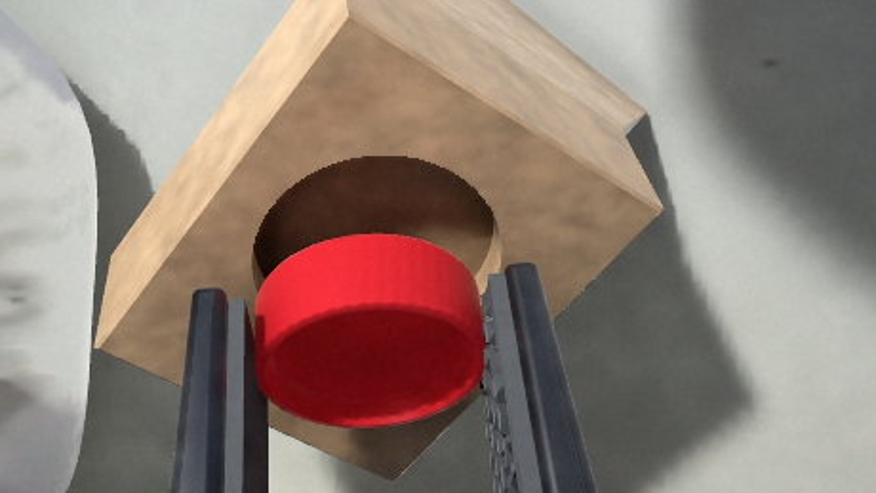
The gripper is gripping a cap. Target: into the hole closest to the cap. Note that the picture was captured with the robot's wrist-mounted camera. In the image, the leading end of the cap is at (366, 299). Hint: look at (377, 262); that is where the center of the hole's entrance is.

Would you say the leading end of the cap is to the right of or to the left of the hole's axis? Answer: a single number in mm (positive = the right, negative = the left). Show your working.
Leading end at (366, 299), hole at (377, 262)
Gap along the axis ≈ 8.8 mm
Pushed straight in, it lands at (362, 260)
Its miss has a component of 15.2 px to the left
Scale that way ≈ 7.0 px/mm
Offset = 15.2 / 7.0 = 2.2 mm
Answer: -2.2

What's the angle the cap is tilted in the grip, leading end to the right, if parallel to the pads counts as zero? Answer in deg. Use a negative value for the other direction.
0

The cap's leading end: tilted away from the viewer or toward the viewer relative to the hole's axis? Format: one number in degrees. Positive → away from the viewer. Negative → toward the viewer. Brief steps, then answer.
If it were straight, the cap would be seen about 39° from end-on
It's seen about 55° from end-on
Its rear end leans 55 - 39 = 16° away from the viewer, so its leading end points toward the viewer
Answer: -16

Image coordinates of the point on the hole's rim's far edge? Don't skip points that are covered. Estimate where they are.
(389, 356)

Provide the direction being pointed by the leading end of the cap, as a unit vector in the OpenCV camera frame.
[-0.06, -0.75, 0.66]

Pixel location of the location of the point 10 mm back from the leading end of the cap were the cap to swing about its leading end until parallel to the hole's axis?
(372, 347)

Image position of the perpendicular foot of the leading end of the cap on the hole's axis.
(383, 301)
